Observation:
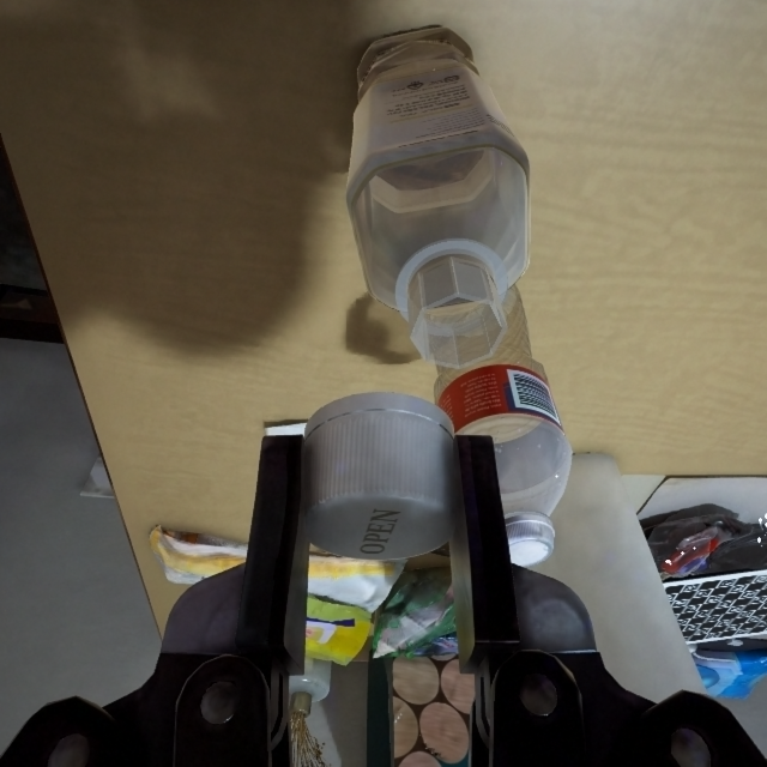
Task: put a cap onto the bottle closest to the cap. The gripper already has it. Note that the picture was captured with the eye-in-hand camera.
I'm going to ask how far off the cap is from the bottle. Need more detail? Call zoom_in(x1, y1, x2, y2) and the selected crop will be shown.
zoom_in(140, 220, 590, 670)
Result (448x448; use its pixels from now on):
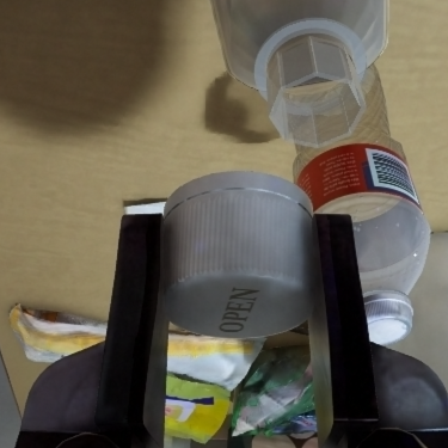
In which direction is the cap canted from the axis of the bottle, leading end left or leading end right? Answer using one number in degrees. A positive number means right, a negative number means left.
+1
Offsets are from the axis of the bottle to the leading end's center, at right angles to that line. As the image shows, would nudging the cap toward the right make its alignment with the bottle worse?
No
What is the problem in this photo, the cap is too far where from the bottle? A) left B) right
A
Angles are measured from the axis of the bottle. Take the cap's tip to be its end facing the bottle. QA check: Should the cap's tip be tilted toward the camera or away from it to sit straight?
The tip should be tilted 9° away from the camera.
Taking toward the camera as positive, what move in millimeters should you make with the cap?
-6.0 mm
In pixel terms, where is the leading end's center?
[238, 214]
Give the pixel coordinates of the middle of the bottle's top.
[317, 112]
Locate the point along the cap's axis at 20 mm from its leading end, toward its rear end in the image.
[238, 305]
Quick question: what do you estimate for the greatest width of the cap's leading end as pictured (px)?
149 px
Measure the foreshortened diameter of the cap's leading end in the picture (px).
80 px
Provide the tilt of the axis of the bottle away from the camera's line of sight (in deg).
39 degrees
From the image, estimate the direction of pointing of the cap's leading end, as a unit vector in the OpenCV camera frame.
[0.00, -0.79, 0.61]
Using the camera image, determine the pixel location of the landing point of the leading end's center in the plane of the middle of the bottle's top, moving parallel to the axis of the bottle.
[238, 101]
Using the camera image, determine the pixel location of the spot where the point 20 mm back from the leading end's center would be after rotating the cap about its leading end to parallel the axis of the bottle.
[238, 297]
